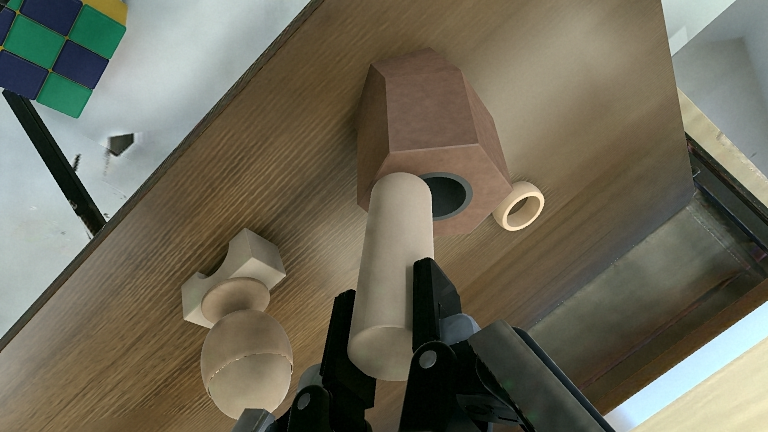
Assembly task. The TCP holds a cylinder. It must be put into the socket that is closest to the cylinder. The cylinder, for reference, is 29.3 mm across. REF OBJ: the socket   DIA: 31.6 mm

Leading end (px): (401, 197)
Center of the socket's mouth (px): (434, 198)
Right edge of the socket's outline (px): (466, 194)
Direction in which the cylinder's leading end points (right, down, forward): [0.06, -0.60, 0.79]
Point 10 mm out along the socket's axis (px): (436, 213)
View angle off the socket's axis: 50.3 degrees
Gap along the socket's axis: 0.0041 m
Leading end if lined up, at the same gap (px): (435, 204)
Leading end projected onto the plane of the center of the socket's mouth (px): (400, 190)
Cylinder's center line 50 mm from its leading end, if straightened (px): (407, 288)

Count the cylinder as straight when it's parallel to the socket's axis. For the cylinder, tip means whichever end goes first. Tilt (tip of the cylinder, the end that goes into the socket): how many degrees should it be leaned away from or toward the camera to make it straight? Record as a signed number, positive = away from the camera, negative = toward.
-15.4°

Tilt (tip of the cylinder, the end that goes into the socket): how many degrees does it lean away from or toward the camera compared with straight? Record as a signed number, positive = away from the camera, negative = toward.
15.4°

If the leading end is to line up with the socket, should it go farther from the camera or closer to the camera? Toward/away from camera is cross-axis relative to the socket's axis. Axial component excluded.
Farther

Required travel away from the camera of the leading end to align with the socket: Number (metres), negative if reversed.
0.0085

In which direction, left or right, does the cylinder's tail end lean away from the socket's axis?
Left
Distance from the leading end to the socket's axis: 0.0185 m
